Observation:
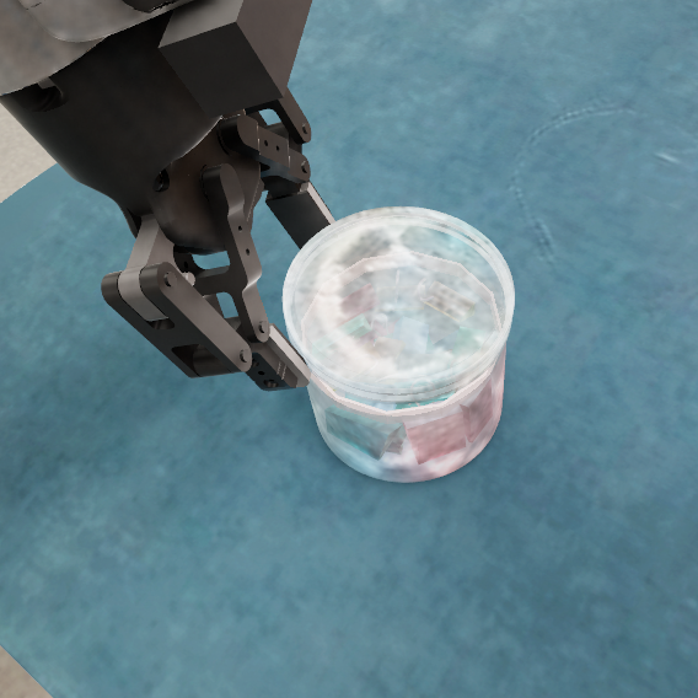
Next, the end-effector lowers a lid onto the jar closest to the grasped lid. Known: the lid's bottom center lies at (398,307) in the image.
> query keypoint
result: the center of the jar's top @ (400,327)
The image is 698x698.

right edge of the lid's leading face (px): (510,299)
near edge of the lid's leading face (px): (407,404)
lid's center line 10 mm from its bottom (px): (397,294)
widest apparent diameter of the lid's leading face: 226 px
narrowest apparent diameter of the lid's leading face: 180 px
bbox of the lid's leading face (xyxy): [285, 224, 511, 404]
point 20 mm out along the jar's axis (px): (397,299)
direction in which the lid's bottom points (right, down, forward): [0.04, 0.53, 0.85]
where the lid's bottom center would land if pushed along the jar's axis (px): (399,325)
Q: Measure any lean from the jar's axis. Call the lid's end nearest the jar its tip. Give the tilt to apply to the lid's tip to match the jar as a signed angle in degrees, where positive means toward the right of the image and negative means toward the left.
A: +3°
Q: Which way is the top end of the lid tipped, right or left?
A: It's tipped right.
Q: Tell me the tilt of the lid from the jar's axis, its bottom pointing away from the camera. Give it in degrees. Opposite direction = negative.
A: +1
